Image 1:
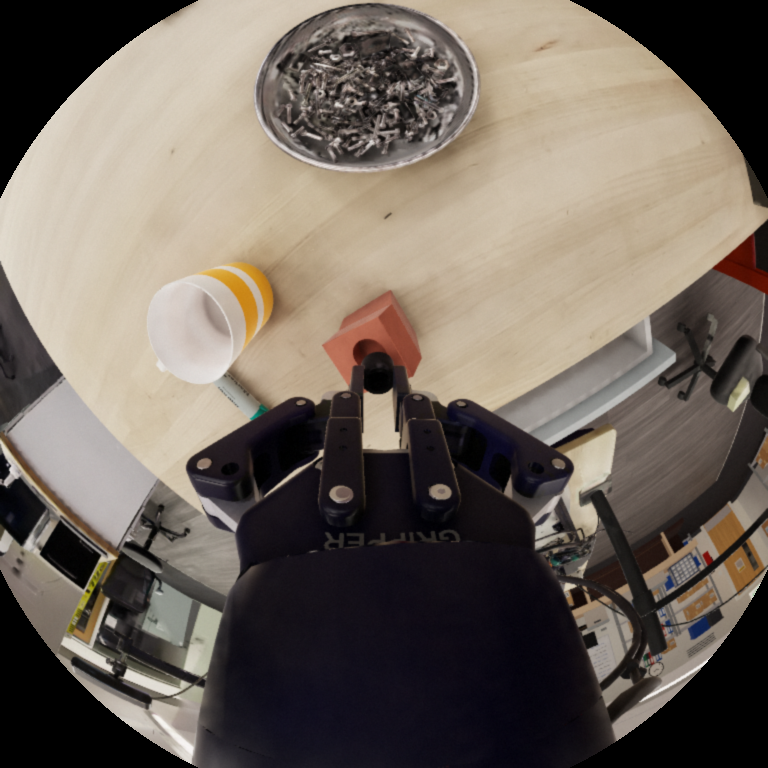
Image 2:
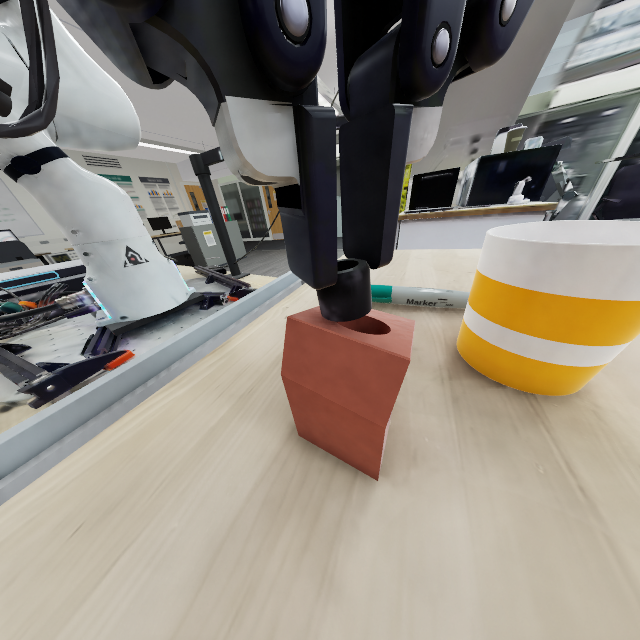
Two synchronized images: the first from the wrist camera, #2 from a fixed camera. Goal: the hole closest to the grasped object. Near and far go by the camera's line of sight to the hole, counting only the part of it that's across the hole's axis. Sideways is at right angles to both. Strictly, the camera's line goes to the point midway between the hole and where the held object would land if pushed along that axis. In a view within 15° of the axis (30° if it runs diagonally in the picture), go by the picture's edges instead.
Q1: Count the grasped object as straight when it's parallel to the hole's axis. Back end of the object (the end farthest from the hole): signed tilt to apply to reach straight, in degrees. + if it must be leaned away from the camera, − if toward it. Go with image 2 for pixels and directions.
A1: 15°

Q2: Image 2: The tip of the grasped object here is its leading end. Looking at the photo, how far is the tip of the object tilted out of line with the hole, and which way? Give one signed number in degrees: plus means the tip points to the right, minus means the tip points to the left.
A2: 16°

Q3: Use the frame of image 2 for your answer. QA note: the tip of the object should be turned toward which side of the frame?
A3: Left

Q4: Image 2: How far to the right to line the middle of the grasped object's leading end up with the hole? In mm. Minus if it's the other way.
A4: 7

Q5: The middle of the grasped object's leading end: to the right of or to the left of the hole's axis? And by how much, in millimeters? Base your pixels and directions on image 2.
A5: 7 mm left
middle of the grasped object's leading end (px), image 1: (377, 366)
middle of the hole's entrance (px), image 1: (369, 355)
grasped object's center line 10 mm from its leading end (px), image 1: (378, 374)
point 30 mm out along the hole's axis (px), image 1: (350, 380)
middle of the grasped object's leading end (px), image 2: (345, 308)
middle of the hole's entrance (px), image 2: (361, 322)
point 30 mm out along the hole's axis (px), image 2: (380, 244)
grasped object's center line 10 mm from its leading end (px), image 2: (342, 284)
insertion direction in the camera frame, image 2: [-0.16, 0.93, 0.33]
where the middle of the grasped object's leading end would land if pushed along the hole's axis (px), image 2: (343, 319)
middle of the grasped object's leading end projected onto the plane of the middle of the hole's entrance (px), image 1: (380, 362)

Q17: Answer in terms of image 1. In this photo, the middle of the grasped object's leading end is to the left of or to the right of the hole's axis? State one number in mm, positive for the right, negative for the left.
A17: 8

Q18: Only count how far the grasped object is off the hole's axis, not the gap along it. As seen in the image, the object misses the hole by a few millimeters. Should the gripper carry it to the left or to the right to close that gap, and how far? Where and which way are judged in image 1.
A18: To the left, 8 mm
